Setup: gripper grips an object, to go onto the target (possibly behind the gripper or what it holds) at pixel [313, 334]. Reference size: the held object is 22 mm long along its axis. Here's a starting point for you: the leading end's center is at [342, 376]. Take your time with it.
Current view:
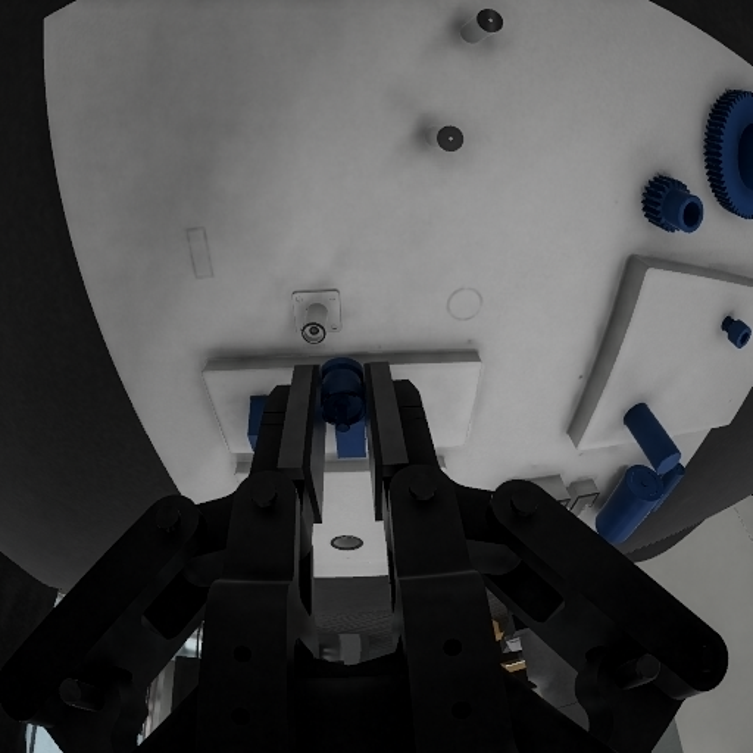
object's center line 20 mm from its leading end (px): [342, 422]
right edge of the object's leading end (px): [365, 378]
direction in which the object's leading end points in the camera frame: [-0.07, -0.60, 0.80]
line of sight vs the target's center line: 31°
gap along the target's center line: 21 mm
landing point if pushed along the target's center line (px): [343, 338]
